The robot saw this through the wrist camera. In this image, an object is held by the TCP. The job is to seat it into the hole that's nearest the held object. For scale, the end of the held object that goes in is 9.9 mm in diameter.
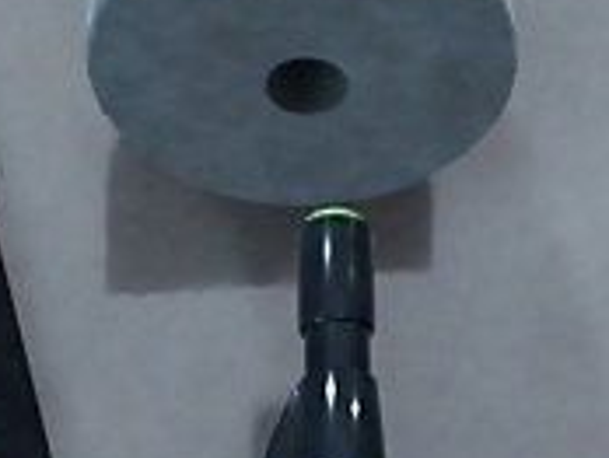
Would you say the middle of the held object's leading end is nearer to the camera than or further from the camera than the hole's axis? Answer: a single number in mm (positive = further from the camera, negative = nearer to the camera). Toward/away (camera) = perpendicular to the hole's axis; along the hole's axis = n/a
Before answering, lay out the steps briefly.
Leading end at (334, 220), hole at (307, 87)
Gap along the axis ≈ 19.4 mm
Pushed straight in, it lands at (327, 97)
Its miss has a component of 10.7 px further from the camera
Scale that way ≈ 5.01 px/mm
Offset = 10.7 / 5.01 = 2.1 mm
Final answer: 2.1
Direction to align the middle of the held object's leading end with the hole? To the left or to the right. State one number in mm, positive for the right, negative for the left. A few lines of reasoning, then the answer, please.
Leading end at (334, 220), hole at (307, 87)
Gap along the axis ≈ 19.4 mm
Pushed straight in, it lands at (327, 97)
Its miss has a component of 20.1 px to the right
Scale that way ≈ 7.42 px/mm
Offset = 20.1 / 7.42 = 2.7 mm
Final answer: -2.7
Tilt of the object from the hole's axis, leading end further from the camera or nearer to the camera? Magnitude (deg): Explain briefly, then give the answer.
If it were straight, the object would be seen about 57° from end-on
It's seen about 60° from end-on
Its rear end leans 60 - 57 = 3° further from the camera, so its leading end points nearer to the camera
Final answer: nearer, 3°
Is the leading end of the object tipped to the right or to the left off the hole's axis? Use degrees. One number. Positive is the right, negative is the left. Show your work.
Leading end at (334, 220)
30 mm back along its center line: (339, 440)
If it were straight, that would be at (347, 436)
The difference has a component of 7.8 px to the left
At about 8.33 px/mm, that's 7.8 / 8.33 = 0.9 mm
Its rear end leans asin(0.9 / 30) = 2° that way, so its leading end points to the right
Final answer: 2
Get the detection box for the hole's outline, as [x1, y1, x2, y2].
[265, 57, 348, 114]
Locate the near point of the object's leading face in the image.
(334, 203)
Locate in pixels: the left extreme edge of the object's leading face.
(303, 220)
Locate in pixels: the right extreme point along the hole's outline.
(348, 85)
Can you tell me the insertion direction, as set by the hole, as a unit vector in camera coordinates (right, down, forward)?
[-0.07, -0.94, 0.34]
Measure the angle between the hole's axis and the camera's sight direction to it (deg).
50°
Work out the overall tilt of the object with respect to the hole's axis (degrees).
4°
